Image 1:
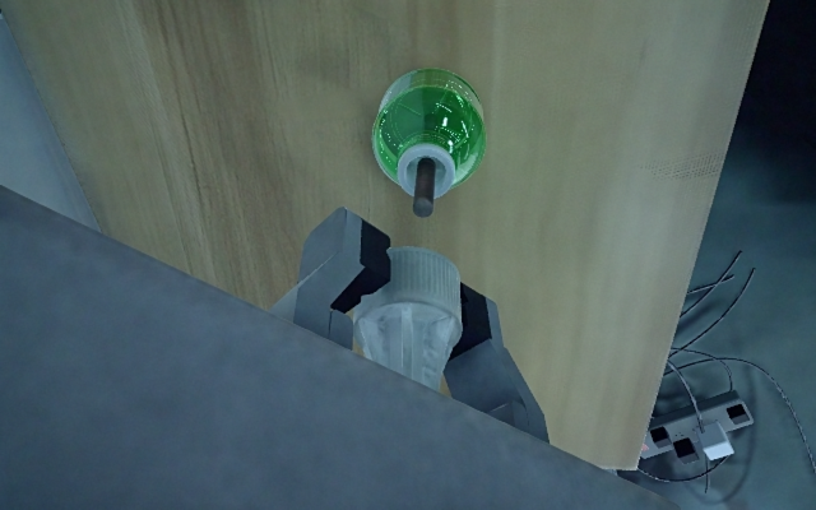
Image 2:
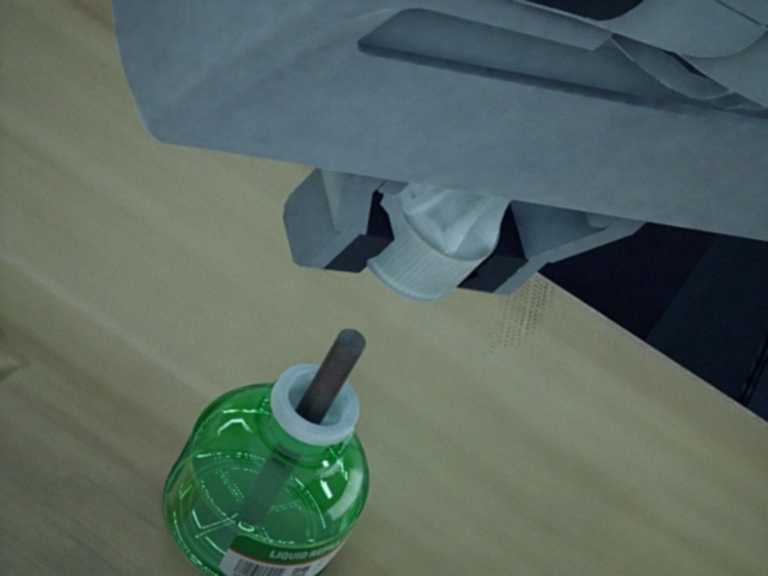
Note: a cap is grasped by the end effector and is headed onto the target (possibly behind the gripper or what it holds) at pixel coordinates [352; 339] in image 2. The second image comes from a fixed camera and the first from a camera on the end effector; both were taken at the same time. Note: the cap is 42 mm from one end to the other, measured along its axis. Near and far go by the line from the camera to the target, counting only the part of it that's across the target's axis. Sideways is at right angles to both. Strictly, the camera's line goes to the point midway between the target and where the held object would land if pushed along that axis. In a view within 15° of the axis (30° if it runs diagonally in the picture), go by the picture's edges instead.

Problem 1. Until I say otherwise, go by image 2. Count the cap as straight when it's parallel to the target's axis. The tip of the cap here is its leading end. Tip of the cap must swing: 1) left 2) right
2

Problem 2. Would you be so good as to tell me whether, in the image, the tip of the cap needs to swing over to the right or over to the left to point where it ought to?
It needs to swing 13° over to the right.

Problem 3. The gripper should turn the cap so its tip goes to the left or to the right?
So the tip goes to the right.

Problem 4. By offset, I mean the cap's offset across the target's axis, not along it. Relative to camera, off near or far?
Near
